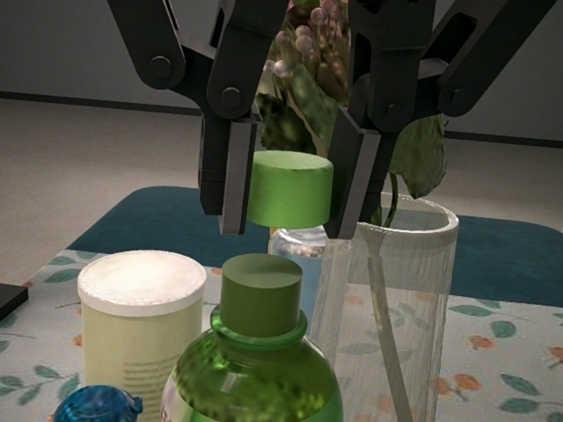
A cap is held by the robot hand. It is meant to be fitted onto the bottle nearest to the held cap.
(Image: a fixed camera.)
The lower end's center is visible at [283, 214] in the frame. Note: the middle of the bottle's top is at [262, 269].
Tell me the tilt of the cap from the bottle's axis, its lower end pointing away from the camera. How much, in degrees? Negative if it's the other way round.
-1
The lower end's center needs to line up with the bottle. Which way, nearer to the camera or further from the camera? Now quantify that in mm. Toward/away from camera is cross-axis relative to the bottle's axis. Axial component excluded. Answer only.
Nearer, 5.7 mm
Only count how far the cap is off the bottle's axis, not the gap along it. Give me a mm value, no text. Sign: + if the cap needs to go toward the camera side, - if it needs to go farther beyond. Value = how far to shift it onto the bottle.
5.7
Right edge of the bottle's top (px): [303, 272]
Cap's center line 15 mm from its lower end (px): [287, 168]
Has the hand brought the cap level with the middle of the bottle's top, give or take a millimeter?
No
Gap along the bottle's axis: 17.4 mm
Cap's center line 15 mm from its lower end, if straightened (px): [287, 168]
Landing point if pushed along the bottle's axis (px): [279, 263]
